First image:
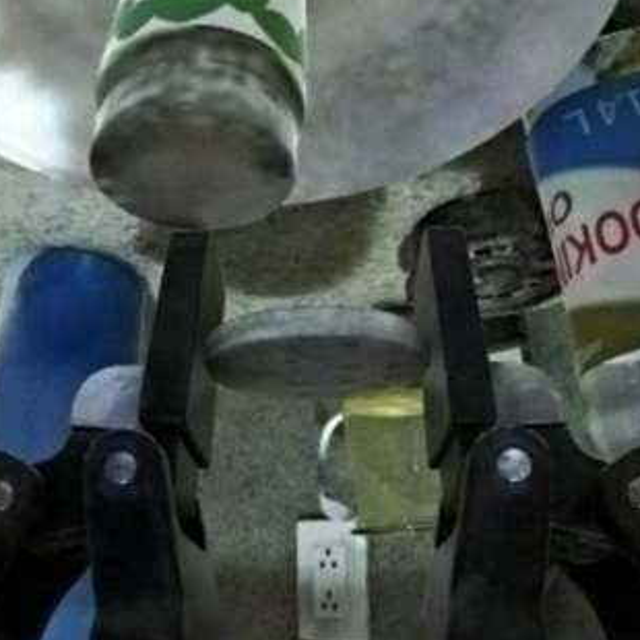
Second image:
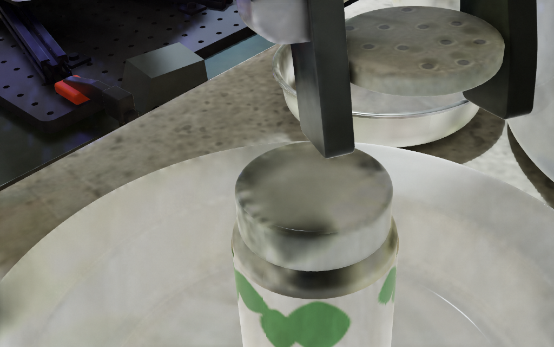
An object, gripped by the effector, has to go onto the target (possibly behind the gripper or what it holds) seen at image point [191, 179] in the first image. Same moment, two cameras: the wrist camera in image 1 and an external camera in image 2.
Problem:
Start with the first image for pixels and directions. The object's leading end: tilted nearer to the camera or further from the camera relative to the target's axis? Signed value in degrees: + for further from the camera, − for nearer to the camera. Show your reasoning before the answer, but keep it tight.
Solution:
If it were straight, the object would be seen about 71° from end-on
It's seen about 71° from end-on
Its rear end leans 71 - 71 = 0°
=> 0

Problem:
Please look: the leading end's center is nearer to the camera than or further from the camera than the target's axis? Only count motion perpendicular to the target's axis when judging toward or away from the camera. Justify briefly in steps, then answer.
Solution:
The first image: leading end at (317, 347), target at (191, 179)
The second image: leading end at (413, 57), target at (313, 182)
Let g be the gap along the axis, d the offset away from the first image's camera, and s the offset to the right in the first image
s ≈ 23.9 mm
In the first image it looks 26.1 mm out along the axis: 0.82 g + 0.57 d - 0.07 s = 26.1
In the second image it looks 28.2 mm out along the axis: 0.8 g - 0.59 d + 0.1 s = 28.2
Solving: g = 33.1 mm, d = 1.1 mm
=> Further

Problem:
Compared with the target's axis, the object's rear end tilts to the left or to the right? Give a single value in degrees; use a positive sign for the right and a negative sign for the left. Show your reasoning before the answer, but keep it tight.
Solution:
Leading end at (317, 347)
10 mm back along its center line: (318, 403)
If it were straight, that would be at (318, 403)
The difference has a component of 0.8 px to the left
At about 5.95 px/mm, that's 0.8 / 5.95 = 0.1 mm
Its rear end leans asin(0.1 / 10) = 1° that way, so its leading end points to the right
=> -1
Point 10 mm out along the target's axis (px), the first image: (187, 223)
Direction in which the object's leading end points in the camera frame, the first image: [-0.01, -0.91, 0.41]
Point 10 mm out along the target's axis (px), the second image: (312, 150)
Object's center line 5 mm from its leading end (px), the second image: (414, 37)
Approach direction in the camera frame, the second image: [0.05, 0.81, 0.58]
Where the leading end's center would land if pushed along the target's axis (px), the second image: (404, 174)
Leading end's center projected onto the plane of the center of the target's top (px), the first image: (312, 187)
